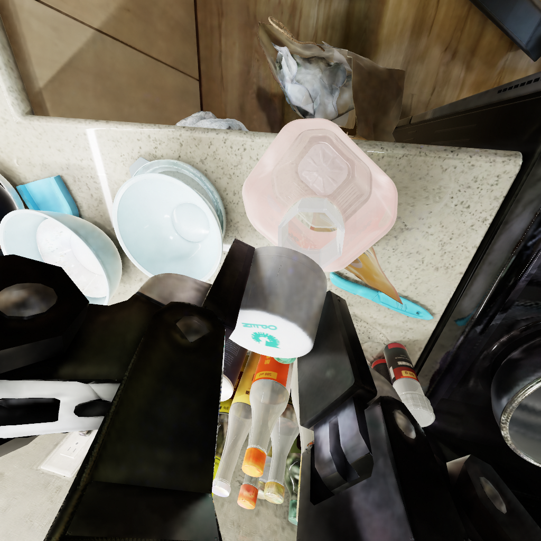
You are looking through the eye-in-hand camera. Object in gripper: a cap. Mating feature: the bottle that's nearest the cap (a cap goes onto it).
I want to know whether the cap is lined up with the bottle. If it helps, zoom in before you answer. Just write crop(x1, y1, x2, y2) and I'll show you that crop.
crop(180, 180, 400, 400)
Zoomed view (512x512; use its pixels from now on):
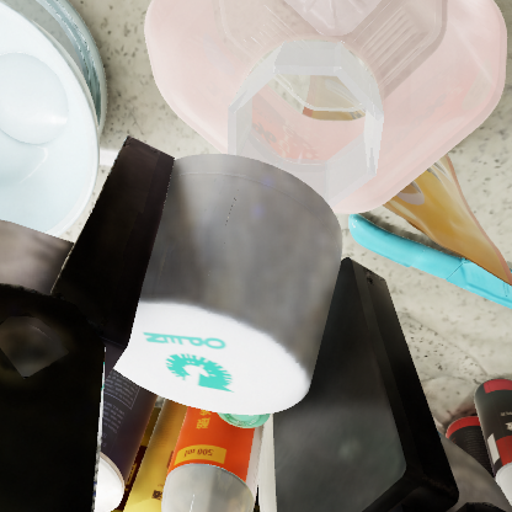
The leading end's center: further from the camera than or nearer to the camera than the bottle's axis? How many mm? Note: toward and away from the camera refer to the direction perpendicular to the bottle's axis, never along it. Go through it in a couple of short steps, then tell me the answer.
Leading end at (235, 230), bottle at (301, 141)
Gap along the axis ≈ 15.2 mm
Pushed straight on, it lands at (249, 189)
Its miss has a component of 59.0 px further from the camera
Scale that way ≈ 5.27 px/mm
Offset = 59.0 / 5.27 = 11.2 mm
=> 11.2 mm further
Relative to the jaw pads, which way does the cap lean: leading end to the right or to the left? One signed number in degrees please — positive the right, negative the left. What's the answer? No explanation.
0
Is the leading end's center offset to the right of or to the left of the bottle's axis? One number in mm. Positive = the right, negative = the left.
-6.6
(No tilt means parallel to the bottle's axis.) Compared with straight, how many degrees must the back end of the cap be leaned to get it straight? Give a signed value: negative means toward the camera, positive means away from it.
-20°
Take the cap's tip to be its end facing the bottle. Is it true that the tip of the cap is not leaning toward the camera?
No
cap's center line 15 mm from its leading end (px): (212, 312)
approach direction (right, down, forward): [0.20, -0.46, 0.86]
